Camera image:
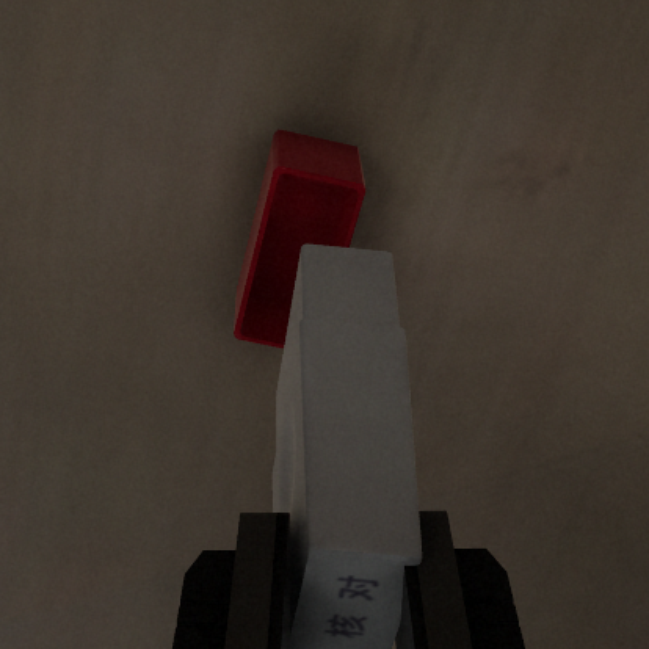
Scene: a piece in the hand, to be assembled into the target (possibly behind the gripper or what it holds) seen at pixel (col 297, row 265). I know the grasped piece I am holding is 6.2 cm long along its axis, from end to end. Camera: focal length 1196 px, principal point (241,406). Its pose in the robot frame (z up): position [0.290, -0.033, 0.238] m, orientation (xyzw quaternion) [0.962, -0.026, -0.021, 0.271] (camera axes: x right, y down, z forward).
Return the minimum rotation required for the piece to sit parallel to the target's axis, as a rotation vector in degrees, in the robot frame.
[-13, 1, 0]
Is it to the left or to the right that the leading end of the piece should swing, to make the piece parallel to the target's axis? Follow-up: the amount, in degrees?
Left, 1°
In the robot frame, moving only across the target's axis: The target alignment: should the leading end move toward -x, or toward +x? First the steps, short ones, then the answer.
Move to the right ≈ -5.5 mm, along [1.00, 0.02, 0.00]
Move away from the viewer ≈ 0.6 mm, along [0.02, -1.00, 0.00]
x: -5.5 × 1.0 + 0.6 × 0.02 = -5.5 mm
So: -x
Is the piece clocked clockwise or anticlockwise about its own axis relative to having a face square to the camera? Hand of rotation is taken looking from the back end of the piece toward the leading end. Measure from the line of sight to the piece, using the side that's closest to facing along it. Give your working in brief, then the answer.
Across its leading end, its midline runs from (288,323) to (374,331)
Square to the camera, that would run from (287,329) to (375,325)
So it's rolled about 11° clockwise
So: Clockwise
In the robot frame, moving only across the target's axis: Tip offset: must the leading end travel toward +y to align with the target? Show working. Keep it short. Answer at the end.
Move to the right ≈ -5.5 mm, along [1.00, 0.02, 0.00]
Move away from the viewer ≈ 0.6 mm, along [0.02, -1.00, 0.00]
y: -5.5 × 0.02 + 0.6 × -1.0 = -0.7 mm
So: No
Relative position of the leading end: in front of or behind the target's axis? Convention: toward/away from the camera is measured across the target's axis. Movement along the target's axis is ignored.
In front
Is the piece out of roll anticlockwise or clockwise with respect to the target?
Anticlockwise
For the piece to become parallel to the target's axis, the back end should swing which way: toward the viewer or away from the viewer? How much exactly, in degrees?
Toward, 13°
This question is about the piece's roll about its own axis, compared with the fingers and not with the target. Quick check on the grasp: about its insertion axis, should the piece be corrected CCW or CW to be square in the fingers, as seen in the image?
CCW
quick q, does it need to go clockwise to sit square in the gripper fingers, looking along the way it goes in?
no
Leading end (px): (331,327)
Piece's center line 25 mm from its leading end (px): (335,432)
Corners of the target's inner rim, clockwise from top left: (278,171), (361,189), (314,351), (237,335)
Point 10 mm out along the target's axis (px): (298,288)
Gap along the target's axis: 27.7 mm
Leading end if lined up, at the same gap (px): (299,332)
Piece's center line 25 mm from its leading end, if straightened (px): (337,403)
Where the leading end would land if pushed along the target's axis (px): (325,260)
